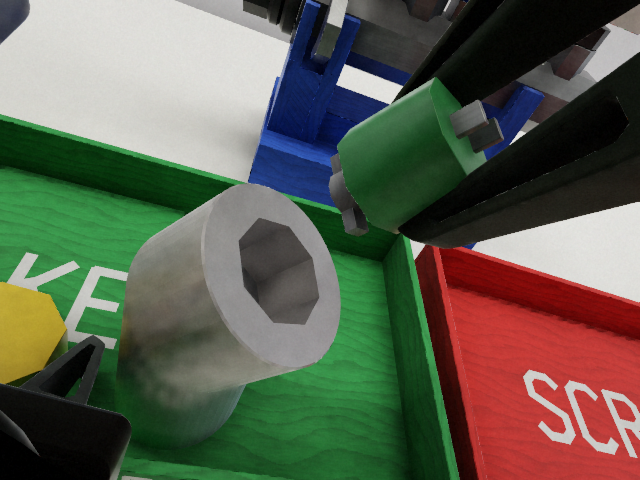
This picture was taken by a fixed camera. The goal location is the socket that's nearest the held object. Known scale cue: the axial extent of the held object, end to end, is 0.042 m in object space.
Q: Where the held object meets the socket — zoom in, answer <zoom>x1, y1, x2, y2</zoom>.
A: <zoom>190, 80, 540, 430</zoom>
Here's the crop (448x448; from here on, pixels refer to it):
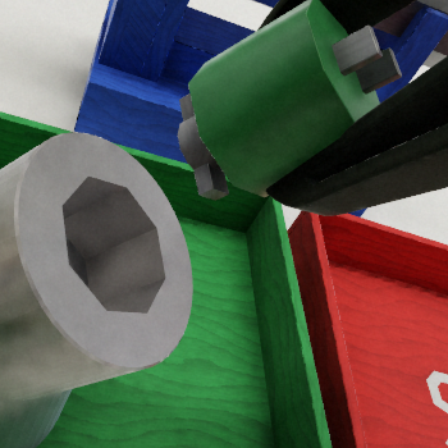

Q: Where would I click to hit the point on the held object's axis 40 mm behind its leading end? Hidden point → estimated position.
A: (373, 58)

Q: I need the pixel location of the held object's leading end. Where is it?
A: (196, 149)

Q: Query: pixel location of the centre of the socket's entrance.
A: (117, 244)

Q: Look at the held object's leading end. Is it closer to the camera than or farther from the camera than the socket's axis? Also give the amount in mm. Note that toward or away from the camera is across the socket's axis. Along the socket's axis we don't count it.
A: Farther, 10 mm

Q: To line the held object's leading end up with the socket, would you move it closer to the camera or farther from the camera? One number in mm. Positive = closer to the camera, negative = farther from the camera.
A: 10

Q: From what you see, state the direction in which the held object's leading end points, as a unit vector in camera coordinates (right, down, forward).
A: [-0.76, 0.35, 0.55]

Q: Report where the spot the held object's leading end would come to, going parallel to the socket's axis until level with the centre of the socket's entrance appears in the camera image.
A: (121, 187)

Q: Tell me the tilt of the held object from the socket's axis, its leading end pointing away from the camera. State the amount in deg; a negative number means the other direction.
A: 0

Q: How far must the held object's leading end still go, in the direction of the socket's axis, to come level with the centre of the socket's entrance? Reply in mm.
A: 22 mm

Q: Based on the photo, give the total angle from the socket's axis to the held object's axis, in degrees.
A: 0 degrees
